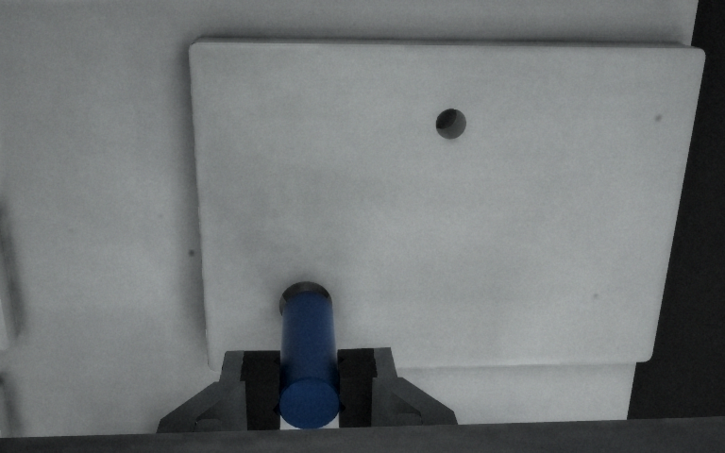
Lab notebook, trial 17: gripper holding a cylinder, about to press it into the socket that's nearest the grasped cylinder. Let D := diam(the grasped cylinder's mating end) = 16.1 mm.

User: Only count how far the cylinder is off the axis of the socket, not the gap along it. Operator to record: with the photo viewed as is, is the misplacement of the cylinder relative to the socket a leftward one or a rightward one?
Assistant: Rightward

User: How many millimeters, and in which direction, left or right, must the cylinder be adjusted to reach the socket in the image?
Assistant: 1 mm, left

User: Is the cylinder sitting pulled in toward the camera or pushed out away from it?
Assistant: Pushed out away from the camera, 2 mm.

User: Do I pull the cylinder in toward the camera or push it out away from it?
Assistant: Pull it in toward the camera, 2 mm.
